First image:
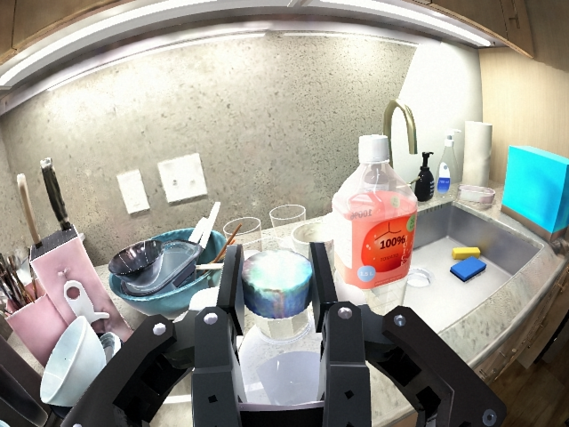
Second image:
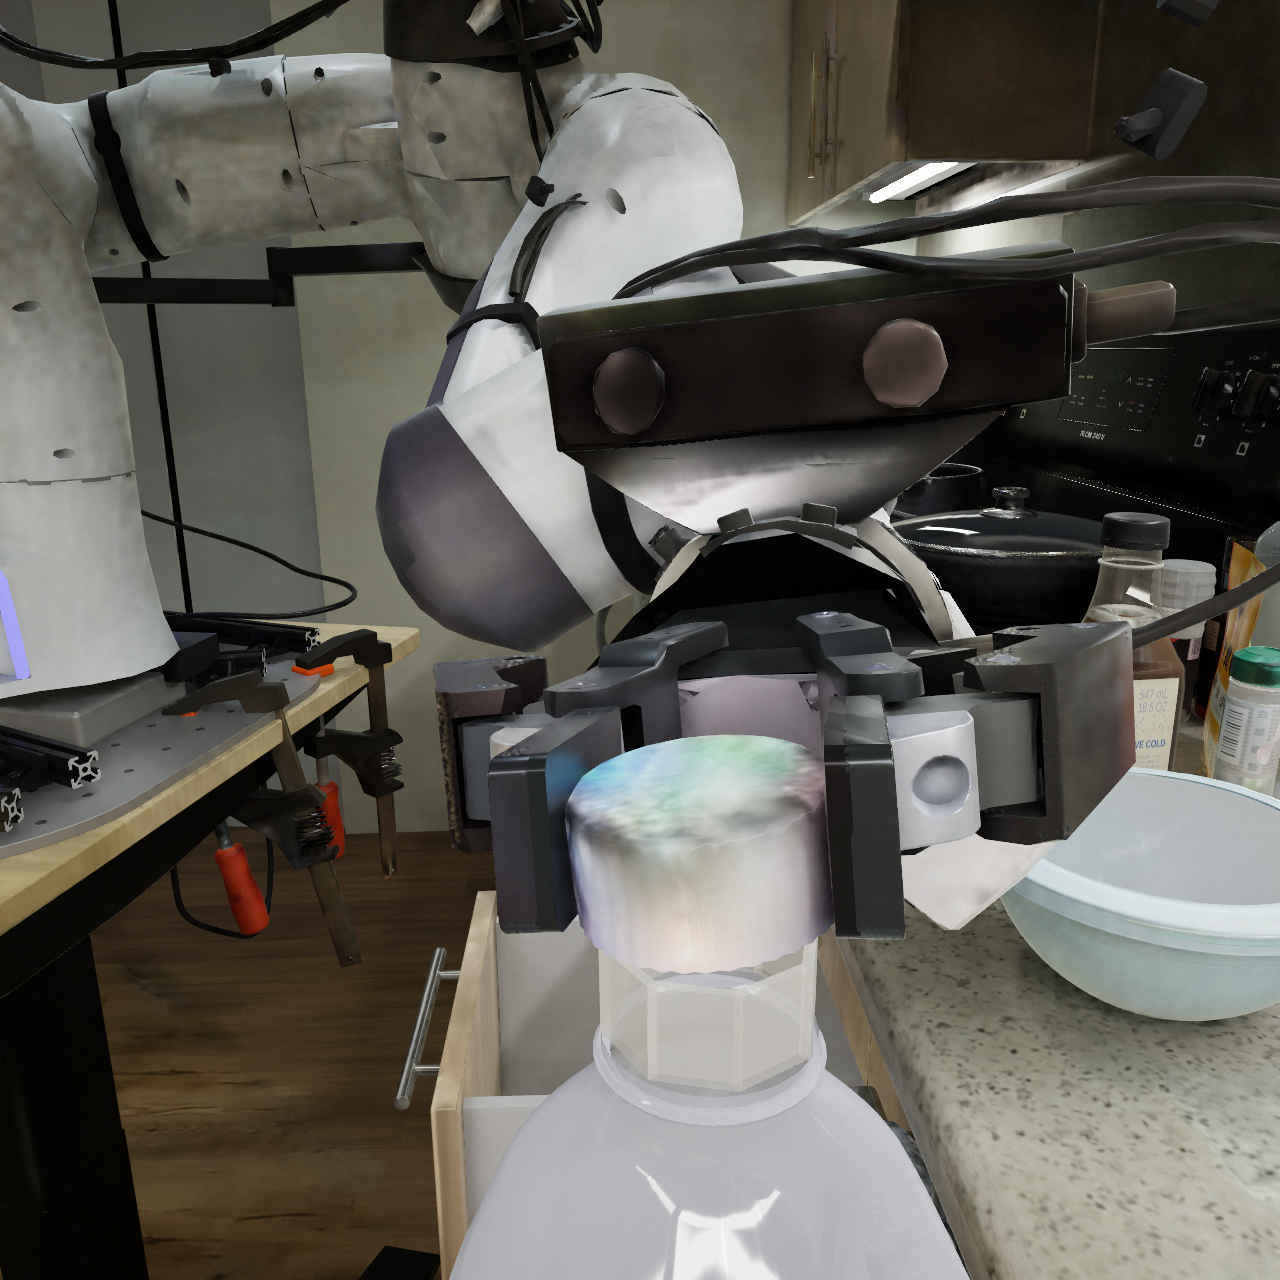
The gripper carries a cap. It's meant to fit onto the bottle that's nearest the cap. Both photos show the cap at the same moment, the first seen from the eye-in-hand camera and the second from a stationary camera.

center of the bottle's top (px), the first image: [279, 300]
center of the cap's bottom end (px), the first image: [277, 294]
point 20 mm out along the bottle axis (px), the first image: [273, 268]
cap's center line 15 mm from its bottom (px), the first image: [276, 269]
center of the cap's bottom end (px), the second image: [712, 898]
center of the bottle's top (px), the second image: [709, 932]
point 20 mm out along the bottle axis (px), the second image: [711, 785]
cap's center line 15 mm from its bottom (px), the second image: [698, 788]
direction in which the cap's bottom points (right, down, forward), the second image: [0.13, 0.96, 0.26]
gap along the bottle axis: 4.5 mm
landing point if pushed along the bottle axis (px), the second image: [712, 930]
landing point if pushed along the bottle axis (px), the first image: [278, 301]

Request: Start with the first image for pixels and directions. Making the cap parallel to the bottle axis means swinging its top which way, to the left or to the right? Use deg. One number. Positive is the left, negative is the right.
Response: 6.8

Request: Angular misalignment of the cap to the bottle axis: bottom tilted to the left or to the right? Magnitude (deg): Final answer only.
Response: left, 6.8°
